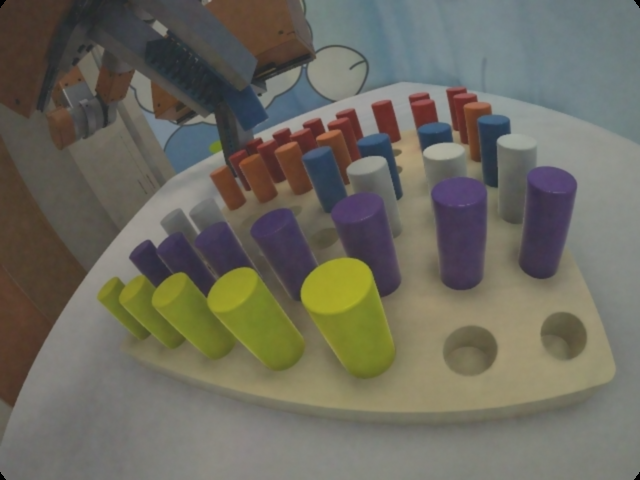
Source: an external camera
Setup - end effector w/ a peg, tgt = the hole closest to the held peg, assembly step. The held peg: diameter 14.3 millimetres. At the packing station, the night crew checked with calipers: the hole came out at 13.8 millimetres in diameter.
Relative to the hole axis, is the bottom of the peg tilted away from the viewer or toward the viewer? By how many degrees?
Toward, 8°

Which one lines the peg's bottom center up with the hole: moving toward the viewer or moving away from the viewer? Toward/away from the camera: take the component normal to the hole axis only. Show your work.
Bottom at (257, 125), hole at (289, 213)
Gap along the axis ≈ 48.5 mm
Pushed straight in, it lands at (294, 205)
Its miss has a component of 5.2 px away from the viewer
Scale that way ≈ 0.78 px/mm
Offset = 5.2 / 0.78 = 6.7 mm
So: Toward
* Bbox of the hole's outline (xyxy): [277, 205, 301, 221]
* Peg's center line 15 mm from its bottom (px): (242, 100)
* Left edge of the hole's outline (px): (278, 218)
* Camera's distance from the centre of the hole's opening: 14.6 cm
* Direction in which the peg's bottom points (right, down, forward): [0.46, 0.77, 0.43]
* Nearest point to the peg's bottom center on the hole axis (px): (250, 130)
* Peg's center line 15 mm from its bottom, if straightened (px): (245, 98)
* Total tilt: 10°
